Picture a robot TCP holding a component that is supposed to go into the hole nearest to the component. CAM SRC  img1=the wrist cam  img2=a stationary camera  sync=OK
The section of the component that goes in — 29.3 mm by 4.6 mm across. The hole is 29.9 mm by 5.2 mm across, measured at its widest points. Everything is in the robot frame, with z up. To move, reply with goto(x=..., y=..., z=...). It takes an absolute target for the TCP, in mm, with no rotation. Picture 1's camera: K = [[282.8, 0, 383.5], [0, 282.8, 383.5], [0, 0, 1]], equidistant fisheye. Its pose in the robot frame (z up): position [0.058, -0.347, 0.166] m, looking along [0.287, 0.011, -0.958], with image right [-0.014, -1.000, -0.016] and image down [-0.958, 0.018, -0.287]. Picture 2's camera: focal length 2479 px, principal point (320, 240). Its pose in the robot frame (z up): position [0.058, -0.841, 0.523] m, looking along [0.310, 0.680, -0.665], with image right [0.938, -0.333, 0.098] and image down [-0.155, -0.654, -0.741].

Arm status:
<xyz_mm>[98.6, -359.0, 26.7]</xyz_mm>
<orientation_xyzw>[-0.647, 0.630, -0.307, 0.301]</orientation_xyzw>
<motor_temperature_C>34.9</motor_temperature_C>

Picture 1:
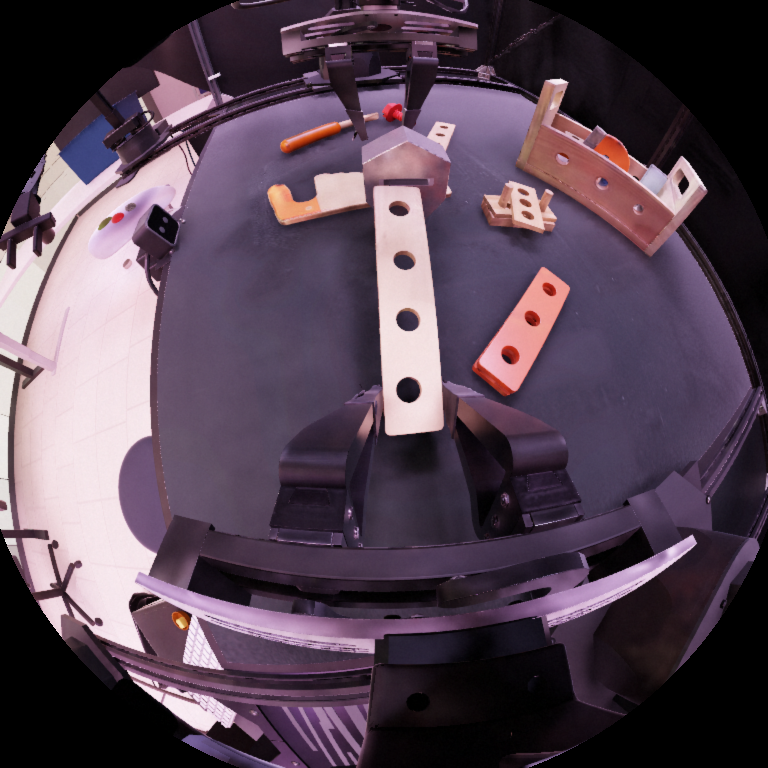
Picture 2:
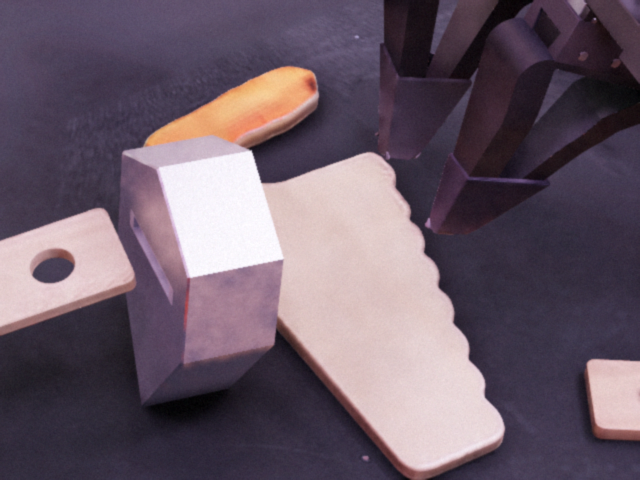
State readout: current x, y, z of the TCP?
[98.6, -359.0, 26.7]

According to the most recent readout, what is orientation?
[-0.647, 0.630, -0.307, 0.301]

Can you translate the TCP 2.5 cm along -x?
goto(x=73.6, y=-359.0, z=26.7)
